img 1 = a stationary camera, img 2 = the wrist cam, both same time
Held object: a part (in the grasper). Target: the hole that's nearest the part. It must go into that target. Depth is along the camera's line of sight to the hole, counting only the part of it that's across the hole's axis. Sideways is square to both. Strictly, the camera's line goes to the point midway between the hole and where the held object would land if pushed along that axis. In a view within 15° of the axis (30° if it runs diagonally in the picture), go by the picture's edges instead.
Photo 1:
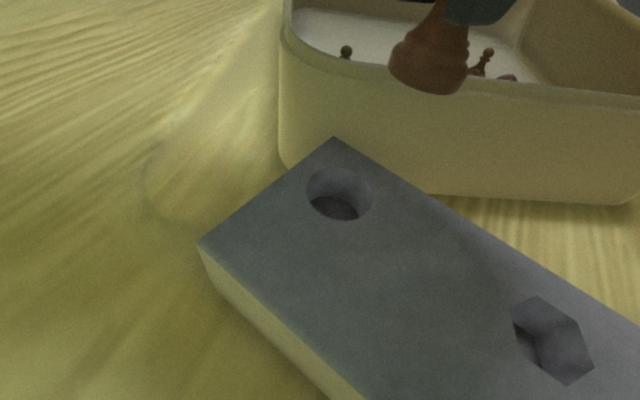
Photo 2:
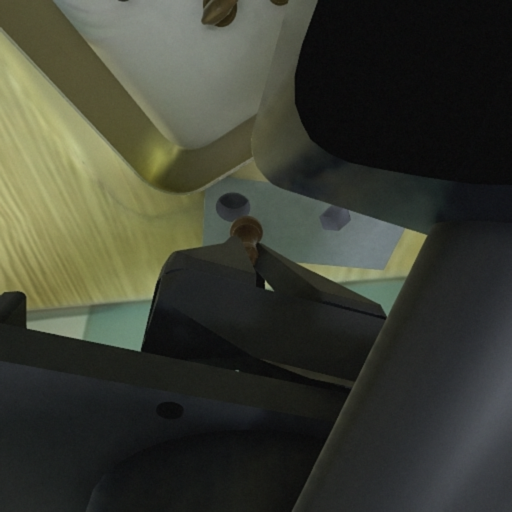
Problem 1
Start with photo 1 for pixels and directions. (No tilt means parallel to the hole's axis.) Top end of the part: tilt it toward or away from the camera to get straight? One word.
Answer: toward

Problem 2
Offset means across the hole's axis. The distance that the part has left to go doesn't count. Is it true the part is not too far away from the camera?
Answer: No

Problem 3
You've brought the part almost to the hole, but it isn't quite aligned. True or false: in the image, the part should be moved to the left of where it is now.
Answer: True

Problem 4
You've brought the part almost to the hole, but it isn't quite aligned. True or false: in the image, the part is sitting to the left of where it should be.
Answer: False

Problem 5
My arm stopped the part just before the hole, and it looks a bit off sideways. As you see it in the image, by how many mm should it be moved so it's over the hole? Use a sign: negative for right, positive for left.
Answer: +8.7 mm
